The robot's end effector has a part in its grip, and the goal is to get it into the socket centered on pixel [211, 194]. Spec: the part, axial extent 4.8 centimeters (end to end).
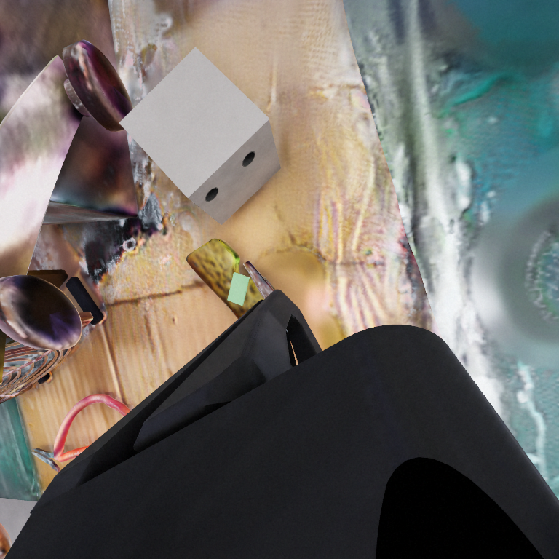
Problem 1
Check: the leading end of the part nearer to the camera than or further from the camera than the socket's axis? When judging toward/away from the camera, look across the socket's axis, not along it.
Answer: nearer

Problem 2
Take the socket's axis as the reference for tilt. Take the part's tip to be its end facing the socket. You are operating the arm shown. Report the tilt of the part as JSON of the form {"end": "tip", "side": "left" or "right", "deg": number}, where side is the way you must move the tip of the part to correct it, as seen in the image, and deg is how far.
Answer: {"end": "tip", "side": "left", "deg": 7}

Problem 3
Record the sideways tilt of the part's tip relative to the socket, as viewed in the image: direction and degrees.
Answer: Right, 7°

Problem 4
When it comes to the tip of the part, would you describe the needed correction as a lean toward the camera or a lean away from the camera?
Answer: Away
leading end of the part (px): (245, 261)
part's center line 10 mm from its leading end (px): (259, 281)
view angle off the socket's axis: 60°
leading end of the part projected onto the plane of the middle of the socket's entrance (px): (193, 205)
